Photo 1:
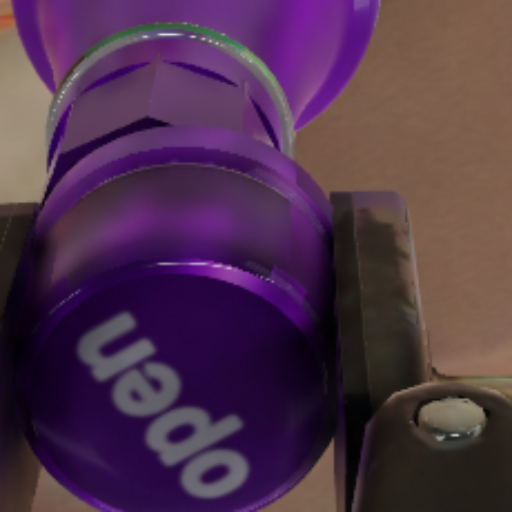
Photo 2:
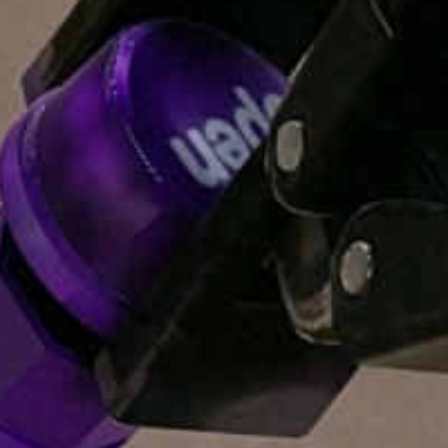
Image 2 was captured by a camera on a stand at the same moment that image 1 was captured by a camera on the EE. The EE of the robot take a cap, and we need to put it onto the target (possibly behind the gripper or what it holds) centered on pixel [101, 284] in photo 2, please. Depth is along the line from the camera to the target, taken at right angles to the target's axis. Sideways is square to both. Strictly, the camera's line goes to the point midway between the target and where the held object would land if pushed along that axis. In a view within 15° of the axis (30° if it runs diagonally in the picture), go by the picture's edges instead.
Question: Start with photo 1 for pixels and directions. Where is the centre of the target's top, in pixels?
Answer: (156, 235)

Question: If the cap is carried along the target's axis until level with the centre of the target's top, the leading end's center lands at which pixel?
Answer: (191, 239)

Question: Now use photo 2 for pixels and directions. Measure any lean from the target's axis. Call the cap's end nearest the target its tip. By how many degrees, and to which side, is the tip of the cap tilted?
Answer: 4° to the left

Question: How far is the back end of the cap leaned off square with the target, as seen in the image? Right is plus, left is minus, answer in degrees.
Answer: 4°

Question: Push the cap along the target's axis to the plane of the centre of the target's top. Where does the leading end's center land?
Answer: (99, 256)

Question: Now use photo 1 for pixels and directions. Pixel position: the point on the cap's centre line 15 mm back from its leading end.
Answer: (178, 379)

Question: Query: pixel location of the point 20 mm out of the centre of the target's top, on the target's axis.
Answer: (135, 366)

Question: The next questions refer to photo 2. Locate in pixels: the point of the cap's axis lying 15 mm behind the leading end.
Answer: (217, 146)

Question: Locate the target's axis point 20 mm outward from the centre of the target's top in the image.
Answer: (213, 166)

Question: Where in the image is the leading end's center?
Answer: (121, 232)

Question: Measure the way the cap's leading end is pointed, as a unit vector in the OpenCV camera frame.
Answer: [-0.60, 0.54, 0.60]

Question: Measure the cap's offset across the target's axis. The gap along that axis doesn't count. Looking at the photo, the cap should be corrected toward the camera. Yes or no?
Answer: Yes

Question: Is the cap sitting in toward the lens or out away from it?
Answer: out

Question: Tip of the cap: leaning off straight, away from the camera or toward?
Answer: Toward

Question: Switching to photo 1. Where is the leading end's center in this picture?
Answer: (188, 263)

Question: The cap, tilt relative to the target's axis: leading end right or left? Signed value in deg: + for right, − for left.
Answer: -1
